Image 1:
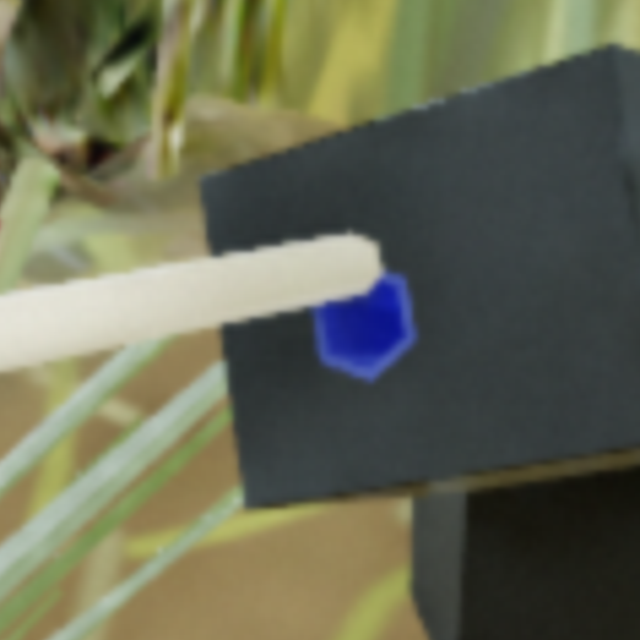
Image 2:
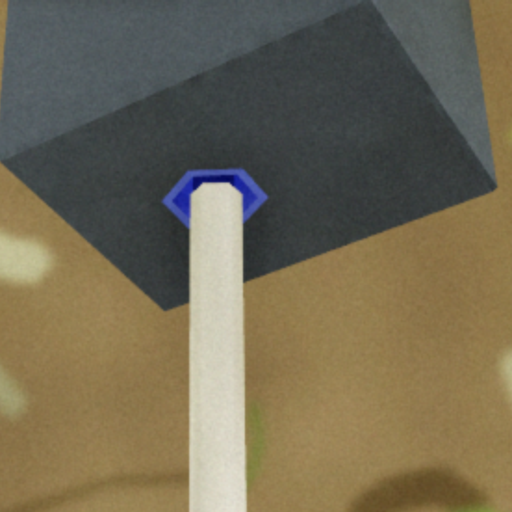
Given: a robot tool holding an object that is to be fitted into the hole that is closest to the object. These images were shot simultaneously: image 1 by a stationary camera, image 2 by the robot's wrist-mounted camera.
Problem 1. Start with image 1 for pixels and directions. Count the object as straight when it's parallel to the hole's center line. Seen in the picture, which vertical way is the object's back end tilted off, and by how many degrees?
Down, 9°

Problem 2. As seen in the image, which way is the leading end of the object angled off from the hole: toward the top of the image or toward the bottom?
top

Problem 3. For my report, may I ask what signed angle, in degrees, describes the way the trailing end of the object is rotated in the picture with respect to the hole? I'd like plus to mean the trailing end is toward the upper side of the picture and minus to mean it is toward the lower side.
-9°

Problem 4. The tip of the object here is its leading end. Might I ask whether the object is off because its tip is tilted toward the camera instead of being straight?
Yes

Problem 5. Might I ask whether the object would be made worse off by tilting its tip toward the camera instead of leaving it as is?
Yes

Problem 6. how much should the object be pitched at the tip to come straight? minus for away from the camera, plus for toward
-3°

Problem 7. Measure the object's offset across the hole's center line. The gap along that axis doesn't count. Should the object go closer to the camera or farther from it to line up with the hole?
Farther

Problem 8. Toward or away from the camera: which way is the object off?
Toward the camera

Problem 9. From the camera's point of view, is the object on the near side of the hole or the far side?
The near side.

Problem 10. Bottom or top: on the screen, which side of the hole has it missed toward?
top

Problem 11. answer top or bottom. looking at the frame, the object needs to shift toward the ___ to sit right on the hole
bottom
